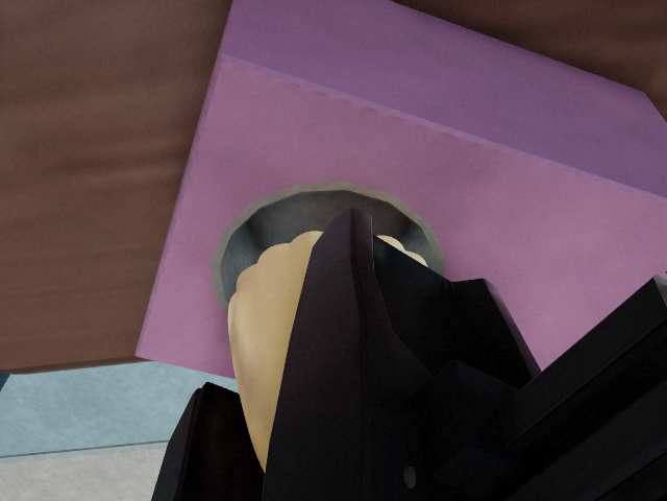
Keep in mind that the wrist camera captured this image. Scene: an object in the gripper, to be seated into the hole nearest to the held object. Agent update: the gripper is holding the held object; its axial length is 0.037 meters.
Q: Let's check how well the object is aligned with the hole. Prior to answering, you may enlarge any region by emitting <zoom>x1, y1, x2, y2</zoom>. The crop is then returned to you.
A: <zoom>110, 91, 520, 501</zoom>
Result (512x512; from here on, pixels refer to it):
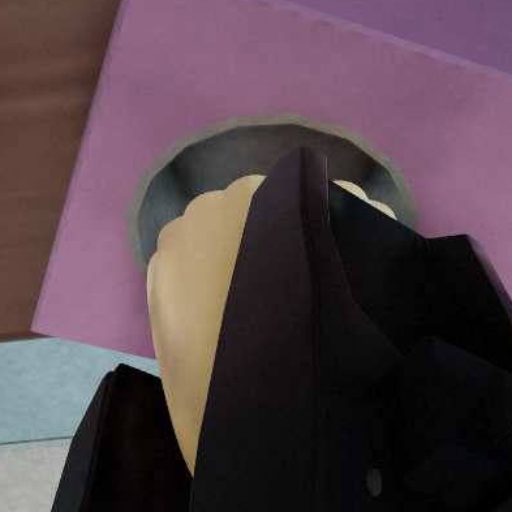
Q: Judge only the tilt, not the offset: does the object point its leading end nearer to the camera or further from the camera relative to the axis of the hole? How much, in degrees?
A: Nearer, 3°
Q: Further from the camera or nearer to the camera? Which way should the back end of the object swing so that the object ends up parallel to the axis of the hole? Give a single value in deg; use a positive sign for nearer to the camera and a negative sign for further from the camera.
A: 3
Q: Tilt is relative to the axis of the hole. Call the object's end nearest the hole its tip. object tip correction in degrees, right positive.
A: 4
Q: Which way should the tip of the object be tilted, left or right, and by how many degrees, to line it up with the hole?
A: Right, 4 degrees
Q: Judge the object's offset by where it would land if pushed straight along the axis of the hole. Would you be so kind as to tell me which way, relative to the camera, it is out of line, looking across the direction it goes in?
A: Away from the camera
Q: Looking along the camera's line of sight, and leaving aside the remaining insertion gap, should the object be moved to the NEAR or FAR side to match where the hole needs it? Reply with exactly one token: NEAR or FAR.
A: NEAR
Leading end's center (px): [279, 269]
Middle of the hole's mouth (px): [273, 237]
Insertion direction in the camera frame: [-0.01, -0.62, 0.79]
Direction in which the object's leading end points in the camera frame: [-0.08, -0.65, 0.75]
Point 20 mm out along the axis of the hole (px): [274, 364]
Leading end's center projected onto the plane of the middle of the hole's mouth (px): [279, 255]
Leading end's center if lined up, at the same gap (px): [273, 251]
